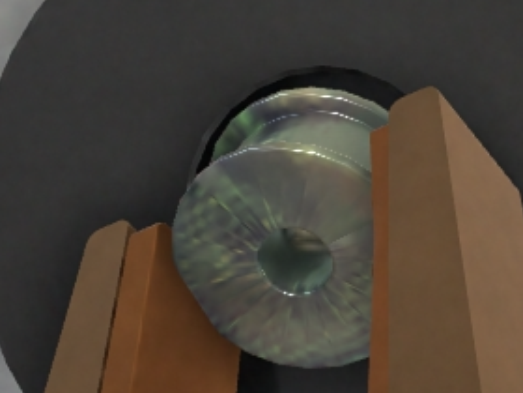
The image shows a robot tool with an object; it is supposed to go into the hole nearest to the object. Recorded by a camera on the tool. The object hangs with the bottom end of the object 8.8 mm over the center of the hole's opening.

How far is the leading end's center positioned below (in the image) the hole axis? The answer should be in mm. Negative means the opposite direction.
-1
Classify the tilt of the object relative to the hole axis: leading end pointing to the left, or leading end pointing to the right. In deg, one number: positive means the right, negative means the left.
13
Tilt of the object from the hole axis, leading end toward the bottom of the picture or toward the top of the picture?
Up
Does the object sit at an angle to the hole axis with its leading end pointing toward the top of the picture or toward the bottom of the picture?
Up
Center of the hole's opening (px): [323, 202]
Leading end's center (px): [325, 194]
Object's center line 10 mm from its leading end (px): [297, 257]
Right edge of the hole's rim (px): [459, 202]
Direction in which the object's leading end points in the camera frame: [0.18, -0.40, 0.90]
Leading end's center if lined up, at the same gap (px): [322, 202]
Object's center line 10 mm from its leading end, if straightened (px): [324, 195]
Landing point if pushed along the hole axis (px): [325, 194]
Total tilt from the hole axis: 33°
